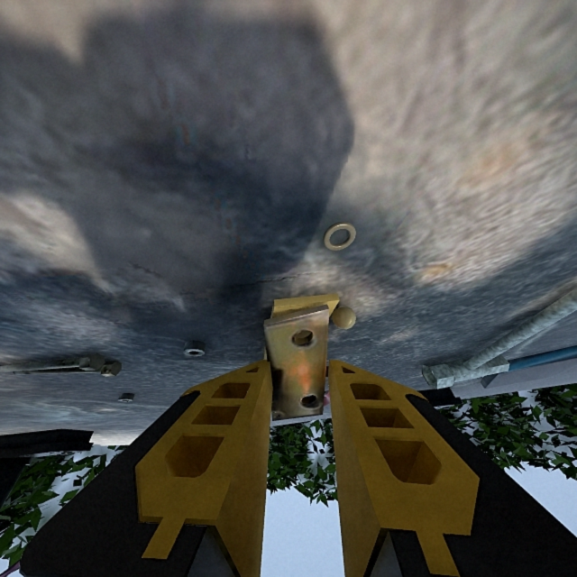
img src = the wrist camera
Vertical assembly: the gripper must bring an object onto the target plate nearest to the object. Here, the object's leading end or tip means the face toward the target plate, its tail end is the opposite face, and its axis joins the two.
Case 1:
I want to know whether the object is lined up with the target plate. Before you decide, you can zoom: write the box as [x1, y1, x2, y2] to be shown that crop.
[230, 250, 440, 460]
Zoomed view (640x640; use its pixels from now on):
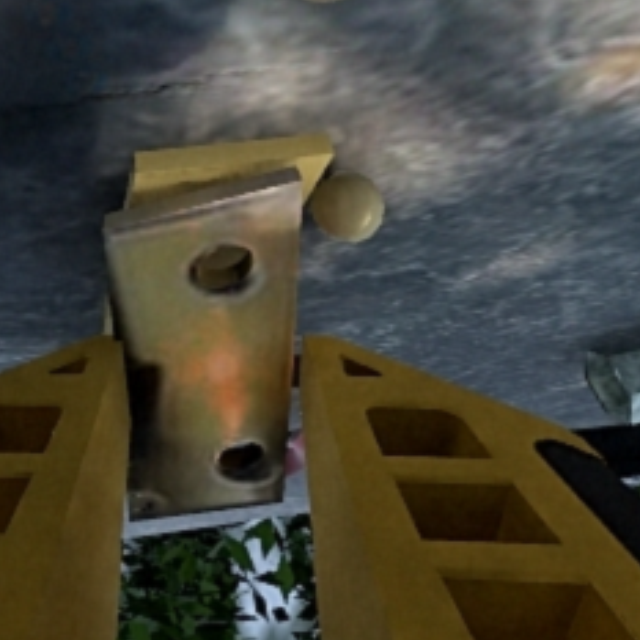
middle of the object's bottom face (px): [201, 360]
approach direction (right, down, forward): [-0.10, -0.77, 0.63]
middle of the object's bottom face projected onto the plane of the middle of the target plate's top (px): [190, 269]

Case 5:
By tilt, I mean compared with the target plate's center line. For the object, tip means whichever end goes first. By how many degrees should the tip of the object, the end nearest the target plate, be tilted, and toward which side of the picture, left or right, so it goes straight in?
2° to the left

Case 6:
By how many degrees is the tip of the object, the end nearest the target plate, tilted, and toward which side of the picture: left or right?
2° to the right
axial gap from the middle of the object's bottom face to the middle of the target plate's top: 15.3 mm
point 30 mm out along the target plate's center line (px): [214, 467]

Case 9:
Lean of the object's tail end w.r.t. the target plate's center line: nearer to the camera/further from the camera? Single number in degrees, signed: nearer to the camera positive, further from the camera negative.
26

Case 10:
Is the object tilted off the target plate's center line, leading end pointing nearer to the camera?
no
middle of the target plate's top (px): [191, 270]
